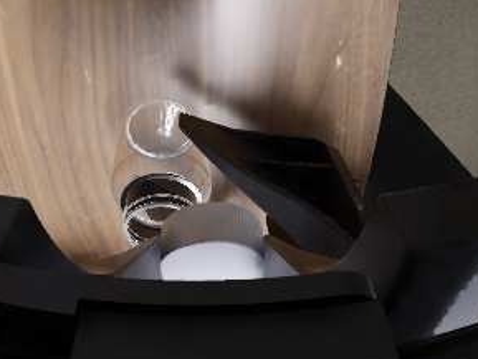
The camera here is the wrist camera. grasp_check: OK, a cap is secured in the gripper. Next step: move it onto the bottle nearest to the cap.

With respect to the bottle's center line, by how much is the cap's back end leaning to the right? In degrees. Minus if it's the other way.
-5

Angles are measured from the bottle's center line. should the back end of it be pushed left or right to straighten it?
right

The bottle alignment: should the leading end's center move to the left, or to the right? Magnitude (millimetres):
Left, 20.1 mm

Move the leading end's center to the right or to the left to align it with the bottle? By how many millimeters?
Left, 20.1 mm

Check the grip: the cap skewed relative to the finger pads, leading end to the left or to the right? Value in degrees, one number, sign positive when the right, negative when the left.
-1

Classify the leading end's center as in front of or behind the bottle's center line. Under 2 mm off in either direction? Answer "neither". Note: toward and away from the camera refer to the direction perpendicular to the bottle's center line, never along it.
In front

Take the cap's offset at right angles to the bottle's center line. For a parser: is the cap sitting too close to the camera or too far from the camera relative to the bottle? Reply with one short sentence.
It is too close to the camera.

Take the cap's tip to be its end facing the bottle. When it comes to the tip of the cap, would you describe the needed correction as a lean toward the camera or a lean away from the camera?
Away
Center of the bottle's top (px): (162, 231)
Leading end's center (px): (214, 232)
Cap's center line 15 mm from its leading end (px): (215, 265)
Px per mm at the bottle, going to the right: 2.4
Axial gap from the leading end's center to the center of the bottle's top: 15.8 mm
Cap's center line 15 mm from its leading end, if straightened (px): (219, 263)
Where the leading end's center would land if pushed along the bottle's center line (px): (210, 204)
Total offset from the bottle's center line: 25.0 mm
